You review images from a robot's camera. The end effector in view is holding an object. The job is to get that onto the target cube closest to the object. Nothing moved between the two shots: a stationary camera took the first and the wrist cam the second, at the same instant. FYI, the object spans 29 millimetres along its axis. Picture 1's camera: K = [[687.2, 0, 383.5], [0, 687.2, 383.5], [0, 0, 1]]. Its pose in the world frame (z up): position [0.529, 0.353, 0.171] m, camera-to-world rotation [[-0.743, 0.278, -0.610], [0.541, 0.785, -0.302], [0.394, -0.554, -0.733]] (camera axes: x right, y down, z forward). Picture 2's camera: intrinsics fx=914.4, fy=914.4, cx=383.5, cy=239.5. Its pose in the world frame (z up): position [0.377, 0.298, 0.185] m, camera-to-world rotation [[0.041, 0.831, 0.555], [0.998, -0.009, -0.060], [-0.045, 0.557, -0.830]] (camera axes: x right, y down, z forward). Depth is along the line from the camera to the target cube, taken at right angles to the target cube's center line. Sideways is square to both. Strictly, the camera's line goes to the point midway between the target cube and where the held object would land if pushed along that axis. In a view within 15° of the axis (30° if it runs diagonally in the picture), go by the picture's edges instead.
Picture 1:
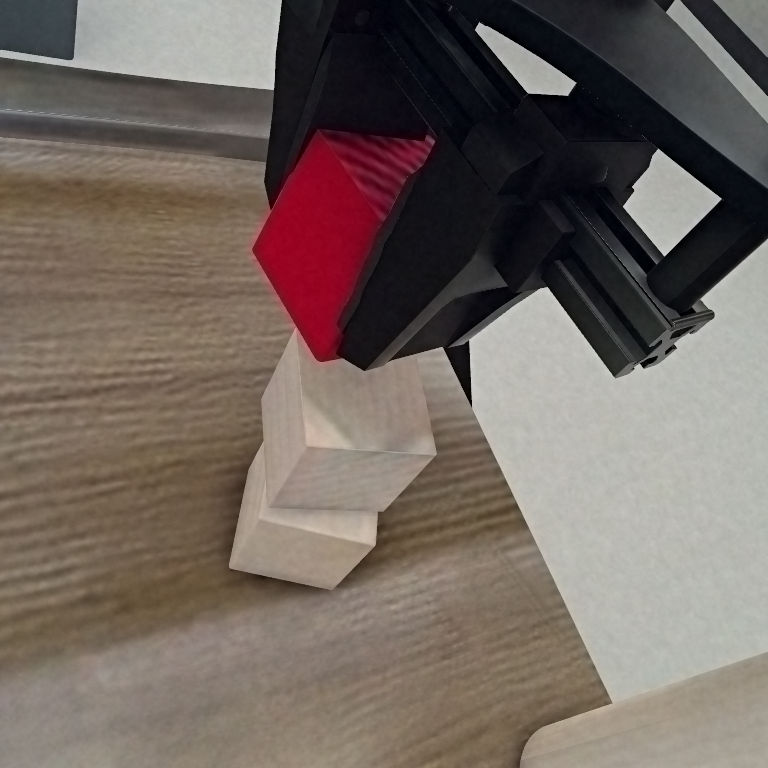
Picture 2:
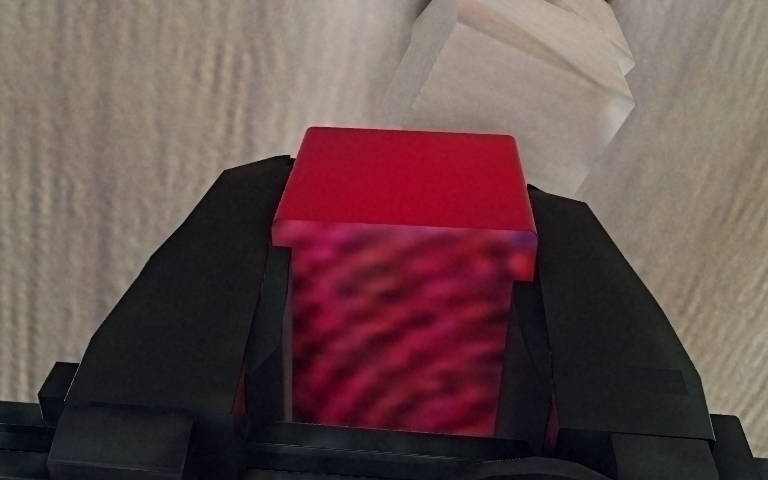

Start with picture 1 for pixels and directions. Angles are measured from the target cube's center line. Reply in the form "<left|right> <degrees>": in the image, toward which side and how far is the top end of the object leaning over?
right 3.5

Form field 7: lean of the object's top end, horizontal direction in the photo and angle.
Right, 3.5°

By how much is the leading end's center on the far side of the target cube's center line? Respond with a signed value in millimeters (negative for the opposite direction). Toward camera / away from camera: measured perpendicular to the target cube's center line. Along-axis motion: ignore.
4

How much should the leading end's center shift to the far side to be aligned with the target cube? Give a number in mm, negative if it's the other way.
-4

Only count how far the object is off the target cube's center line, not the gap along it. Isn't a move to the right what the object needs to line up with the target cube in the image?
Yes

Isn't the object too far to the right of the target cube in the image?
No

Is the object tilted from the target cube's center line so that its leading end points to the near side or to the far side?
near side

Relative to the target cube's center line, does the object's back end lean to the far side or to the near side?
far side

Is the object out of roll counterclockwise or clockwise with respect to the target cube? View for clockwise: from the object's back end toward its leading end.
counterclockwise

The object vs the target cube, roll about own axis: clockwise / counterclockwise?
counterclockwise

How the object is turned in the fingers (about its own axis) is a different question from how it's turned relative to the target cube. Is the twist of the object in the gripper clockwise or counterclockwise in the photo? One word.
counterclockwise

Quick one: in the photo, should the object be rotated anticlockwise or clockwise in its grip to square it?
It should be rotated clockwise in its grip.

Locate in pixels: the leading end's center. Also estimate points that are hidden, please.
(341, 297)

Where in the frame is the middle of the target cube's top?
(366, 388)

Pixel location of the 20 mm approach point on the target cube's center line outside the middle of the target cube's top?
(404, 332)

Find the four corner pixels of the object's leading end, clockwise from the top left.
(249, 247), (360, 243), (427, 343), (317, 363)

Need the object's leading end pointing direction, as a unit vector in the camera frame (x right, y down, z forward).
[-0.48, 0.58, 0.66]

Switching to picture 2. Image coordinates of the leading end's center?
(406, 225)

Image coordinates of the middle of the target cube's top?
(500, 144)

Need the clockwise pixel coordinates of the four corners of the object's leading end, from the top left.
(305, 125), (516, 134), (498, 316), (307, 307)

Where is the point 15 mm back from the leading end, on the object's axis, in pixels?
(403, 278)

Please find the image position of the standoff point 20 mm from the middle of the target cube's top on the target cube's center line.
(509, 214)

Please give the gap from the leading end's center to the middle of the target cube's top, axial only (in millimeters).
16 mm

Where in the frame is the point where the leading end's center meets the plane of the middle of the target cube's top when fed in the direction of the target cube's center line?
(409, 171)

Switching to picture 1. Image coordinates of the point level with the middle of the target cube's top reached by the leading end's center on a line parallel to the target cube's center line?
(316, 343)

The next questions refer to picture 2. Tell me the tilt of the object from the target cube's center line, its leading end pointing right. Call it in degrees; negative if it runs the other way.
-0.4
